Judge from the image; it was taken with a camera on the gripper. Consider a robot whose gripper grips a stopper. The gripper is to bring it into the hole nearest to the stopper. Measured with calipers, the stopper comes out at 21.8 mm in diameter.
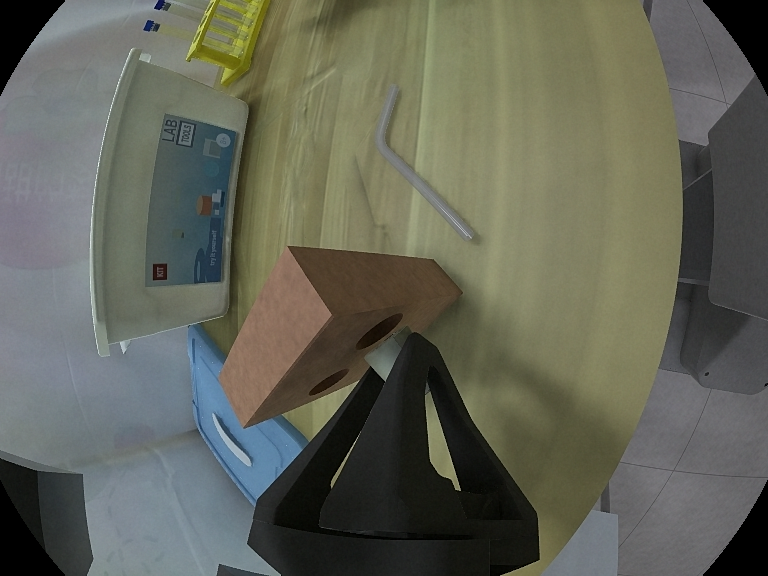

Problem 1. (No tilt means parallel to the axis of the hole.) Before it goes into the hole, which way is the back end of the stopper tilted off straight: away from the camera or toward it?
The back end is tilted 14° away from the camera.

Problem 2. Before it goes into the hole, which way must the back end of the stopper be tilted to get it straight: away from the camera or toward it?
The back end must be tilted 14° toward the camera.
